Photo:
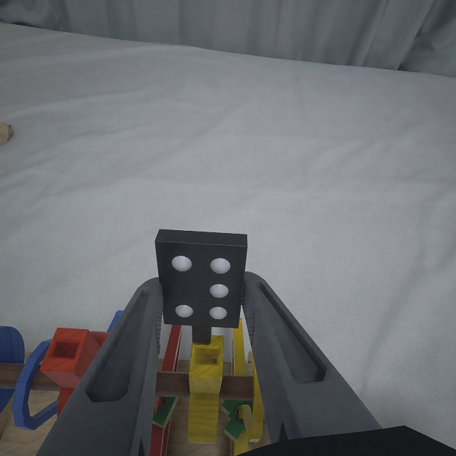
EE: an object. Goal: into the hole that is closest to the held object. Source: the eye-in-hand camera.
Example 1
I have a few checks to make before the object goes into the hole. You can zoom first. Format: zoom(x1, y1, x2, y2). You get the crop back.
zoom(150, 280, 250, 380)
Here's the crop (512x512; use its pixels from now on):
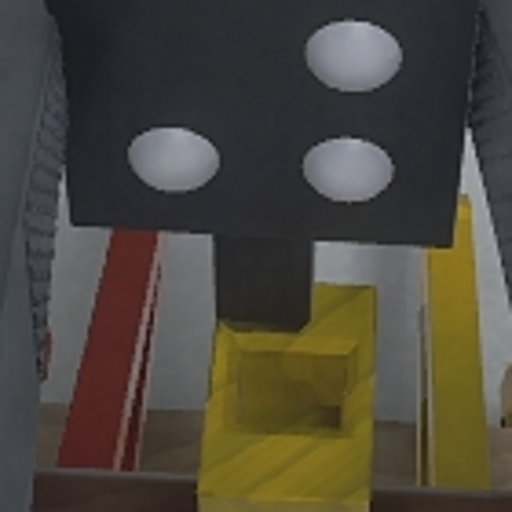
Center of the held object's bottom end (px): [265, 317]
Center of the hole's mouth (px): [291, 384]
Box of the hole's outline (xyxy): [227, 339, 353, 431]
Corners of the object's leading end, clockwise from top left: [227, 294], [308, 299], [304, 340], [221, 335]
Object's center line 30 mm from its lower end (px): [265, 72]
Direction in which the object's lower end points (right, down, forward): [-0.05, 0.82, 0.57]
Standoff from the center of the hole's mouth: 0.0024 m
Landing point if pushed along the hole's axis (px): [265, 328]
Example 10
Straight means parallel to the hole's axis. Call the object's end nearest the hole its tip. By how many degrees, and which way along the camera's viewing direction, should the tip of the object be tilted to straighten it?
14° away from the camera
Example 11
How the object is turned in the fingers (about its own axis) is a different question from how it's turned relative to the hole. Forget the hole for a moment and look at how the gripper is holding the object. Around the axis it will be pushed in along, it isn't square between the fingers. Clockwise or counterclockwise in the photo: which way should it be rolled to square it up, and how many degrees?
counterclockwise, 9 degrees
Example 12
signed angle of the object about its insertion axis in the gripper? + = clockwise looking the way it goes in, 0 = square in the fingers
+9°
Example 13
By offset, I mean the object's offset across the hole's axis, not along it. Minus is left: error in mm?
-2.4 mm
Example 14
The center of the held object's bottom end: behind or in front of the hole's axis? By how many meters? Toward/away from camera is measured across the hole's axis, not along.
Behind, 0.0048 m
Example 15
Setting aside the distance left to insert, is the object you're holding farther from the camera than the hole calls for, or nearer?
Farther
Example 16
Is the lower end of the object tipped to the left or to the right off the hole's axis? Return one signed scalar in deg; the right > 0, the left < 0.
1
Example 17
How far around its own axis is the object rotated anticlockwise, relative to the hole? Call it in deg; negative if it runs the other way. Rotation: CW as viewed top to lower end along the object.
-1
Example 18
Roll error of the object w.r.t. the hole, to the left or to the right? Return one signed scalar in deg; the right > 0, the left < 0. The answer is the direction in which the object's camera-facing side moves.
-1
